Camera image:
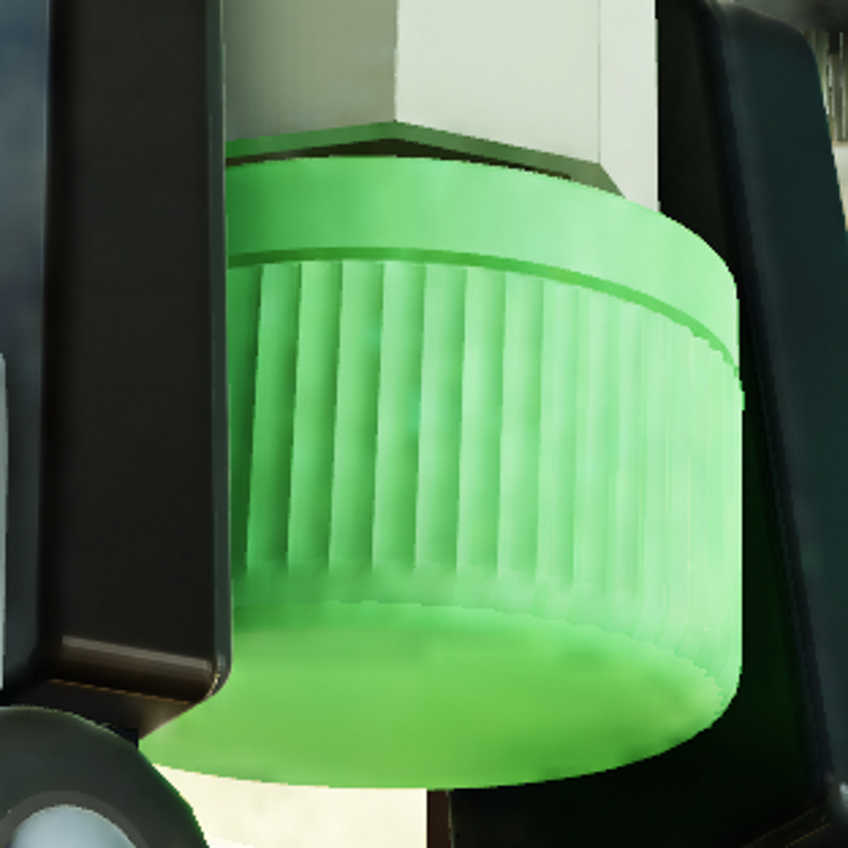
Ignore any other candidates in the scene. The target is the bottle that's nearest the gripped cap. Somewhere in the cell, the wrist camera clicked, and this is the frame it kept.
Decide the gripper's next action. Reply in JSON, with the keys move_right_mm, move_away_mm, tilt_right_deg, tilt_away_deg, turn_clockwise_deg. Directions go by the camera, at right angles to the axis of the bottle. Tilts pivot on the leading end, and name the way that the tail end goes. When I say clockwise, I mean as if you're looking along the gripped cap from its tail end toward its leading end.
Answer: {"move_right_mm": -0.4, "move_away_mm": -0.5, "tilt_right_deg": 0, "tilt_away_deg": 1, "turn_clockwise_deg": 0}
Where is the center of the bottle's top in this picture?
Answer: (381, 235)
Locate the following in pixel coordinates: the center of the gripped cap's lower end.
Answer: (390, 294)
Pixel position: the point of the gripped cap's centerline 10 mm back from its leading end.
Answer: (379, 554)
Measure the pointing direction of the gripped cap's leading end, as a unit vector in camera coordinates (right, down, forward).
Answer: [0.00, -0.88, 0.48]
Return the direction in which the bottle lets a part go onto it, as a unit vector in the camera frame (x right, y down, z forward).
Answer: [0.00, -0.88, 0.47]
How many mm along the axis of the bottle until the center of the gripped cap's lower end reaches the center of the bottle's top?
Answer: 2 mm
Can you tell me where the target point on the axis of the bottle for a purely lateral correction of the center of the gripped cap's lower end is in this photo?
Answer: (379, 289)
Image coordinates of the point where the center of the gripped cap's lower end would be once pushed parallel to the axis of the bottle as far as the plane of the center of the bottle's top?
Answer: (392, 240)
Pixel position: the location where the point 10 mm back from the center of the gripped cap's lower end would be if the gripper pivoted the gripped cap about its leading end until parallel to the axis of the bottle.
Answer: (379, 555)
